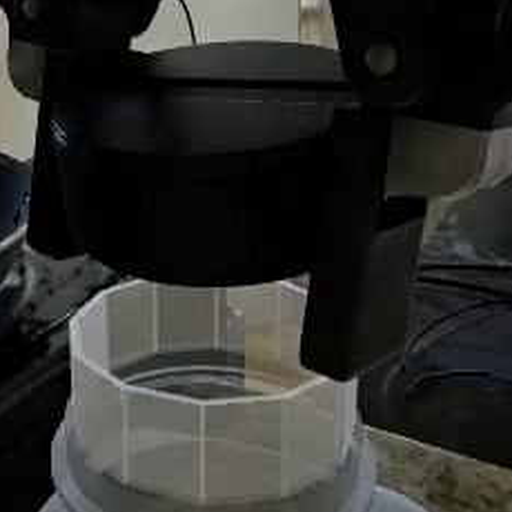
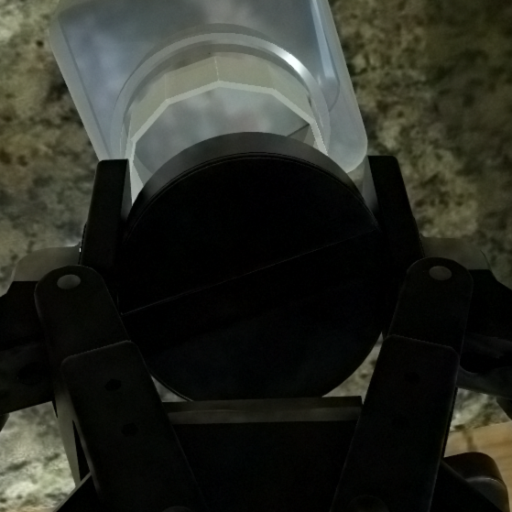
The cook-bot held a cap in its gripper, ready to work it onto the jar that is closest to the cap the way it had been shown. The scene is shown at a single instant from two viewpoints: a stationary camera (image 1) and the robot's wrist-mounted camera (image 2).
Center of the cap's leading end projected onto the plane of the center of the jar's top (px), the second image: (242, 209)

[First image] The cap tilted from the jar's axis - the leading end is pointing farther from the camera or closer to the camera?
Farther

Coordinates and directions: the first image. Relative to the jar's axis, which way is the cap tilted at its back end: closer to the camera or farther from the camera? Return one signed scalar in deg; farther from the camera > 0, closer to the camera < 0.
-9
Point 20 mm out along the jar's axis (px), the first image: (211, 210)
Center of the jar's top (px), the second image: (228, 178)
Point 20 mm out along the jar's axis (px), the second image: (234, 223)
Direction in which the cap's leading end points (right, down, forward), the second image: [-0.09, -0.23, 0.97]

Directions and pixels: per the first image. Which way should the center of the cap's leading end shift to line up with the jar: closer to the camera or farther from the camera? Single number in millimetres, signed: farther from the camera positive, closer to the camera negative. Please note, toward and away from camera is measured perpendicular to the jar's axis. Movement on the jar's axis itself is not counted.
-8.4

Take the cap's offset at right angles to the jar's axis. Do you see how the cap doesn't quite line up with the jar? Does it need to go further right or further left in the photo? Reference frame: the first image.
It needs to go further left.

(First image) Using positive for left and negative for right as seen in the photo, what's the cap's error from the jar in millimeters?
-2.3 mm
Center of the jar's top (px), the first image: (210, 326)
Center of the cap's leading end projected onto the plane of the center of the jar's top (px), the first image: (224, 304)

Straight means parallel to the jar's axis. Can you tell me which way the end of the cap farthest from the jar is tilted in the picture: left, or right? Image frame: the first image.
Left

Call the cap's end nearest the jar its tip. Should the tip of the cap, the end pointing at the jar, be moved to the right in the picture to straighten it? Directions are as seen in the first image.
No
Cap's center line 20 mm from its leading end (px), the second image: (255, 292)
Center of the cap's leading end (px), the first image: (225, 202)
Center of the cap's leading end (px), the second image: (249, 252)
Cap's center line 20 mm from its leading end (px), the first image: (215, 90)
